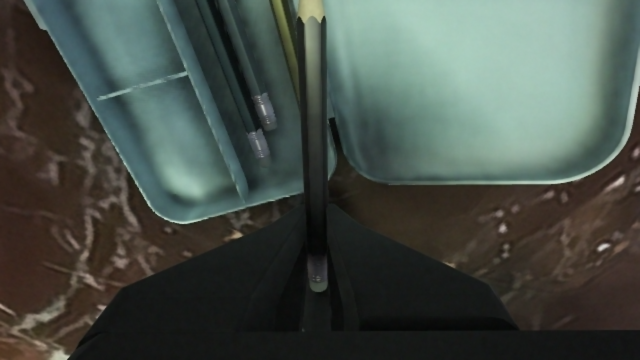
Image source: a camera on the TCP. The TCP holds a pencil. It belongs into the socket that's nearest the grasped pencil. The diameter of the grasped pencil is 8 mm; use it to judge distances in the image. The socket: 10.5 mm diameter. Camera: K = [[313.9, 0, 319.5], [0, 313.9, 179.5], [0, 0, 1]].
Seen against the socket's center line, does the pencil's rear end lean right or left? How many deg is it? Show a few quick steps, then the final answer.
Leading end at (318, 286)
50 mm back along its center line: (315, 170)
If it were straight, that would be at (283, 173)
The difference has a component of 30.7 px right
At about 3.11 px/mm, that's 30.7 / 3.11 = 9.9 mm
Its rear end leans asin(9.9 / 50) = 11° that way, so its leading end points left
Final answer: right, 11°
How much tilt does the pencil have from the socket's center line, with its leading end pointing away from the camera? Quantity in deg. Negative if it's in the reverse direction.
+3
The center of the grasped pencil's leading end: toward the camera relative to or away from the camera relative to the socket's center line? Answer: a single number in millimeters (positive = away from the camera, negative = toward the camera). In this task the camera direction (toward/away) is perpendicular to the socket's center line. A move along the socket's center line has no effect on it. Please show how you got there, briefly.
Leading end at (318, 286), socket at (324, 286)
Gap along the axis ≈ 3.1 mm
Pushed straight in, it lands at (320, 292)
Its miss has a component of 3.8 px toward the camera
Scale that way ≈ 1.83 px/mm
Offset = 3.8 / 1.83 = 2.1 mm
Final answer: -2.1
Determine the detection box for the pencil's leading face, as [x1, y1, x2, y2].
[309, 279, 327, 293]
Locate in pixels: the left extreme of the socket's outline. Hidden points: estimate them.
(312, 290)
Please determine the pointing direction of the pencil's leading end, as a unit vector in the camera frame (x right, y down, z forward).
[0.02, 0.89, 0.45]
